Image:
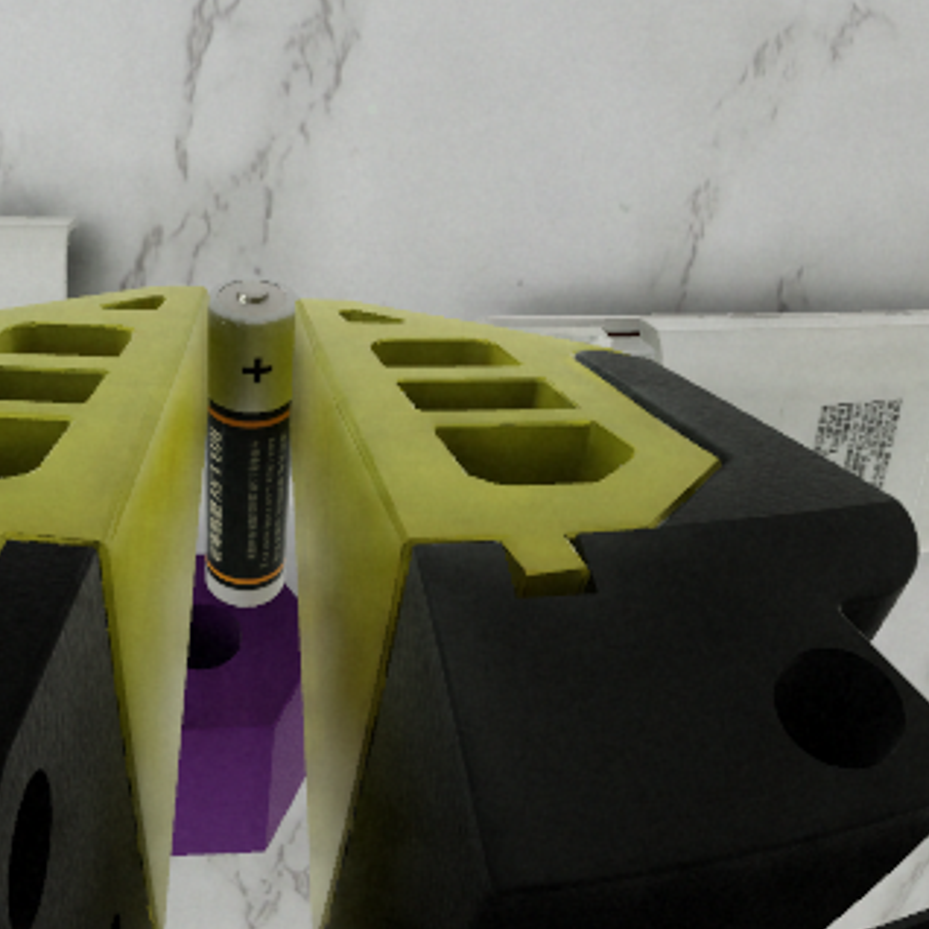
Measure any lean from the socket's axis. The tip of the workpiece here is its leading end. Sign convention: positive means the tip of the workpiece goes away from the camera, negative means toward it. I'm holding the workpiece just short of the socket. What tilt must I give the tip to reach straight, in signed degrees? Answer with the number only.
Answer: 5

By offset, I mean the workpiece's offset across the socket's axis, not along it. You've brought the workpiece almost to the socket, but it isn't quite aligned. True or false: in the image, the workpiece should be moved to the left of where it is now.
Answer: True

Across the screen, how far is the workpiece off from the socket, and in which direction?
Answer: 6.0 mm to the right
